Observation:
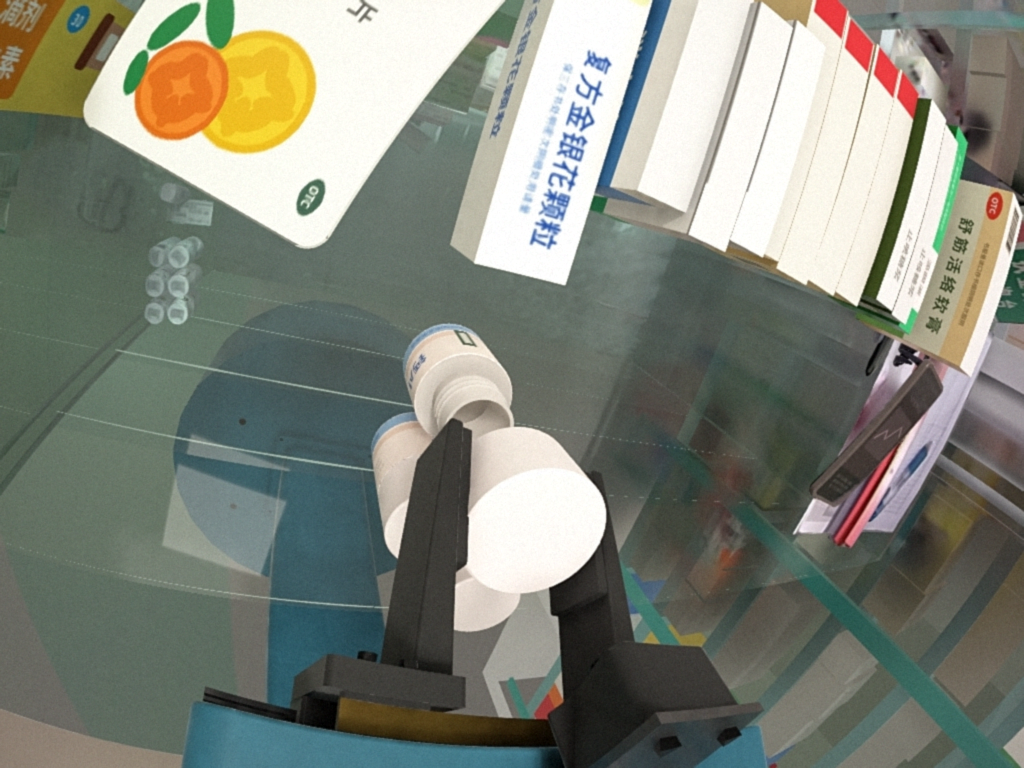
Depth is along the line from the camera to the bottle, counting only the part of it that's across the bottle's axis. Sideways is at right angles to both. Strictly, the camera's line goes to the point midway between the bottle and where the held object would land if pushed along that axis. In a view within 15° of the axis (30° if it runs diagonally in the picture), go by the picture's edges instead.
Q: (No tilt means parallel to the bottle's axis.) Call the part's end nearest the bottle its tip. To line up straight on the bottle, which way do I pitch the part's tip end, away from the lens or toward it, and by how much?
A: Toward the lens, 6°
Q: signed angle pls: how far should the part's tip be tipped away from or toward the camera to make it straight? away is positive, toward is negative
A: -6°
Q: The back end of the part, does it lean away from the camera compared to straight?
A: No
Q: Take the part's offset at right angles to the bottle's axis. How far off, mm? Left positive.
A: 1 mm
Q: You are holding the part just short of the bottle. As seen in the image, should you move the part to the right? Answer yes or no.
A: Yes
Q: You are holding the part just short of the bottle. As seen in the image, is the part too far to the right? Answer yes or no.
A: No
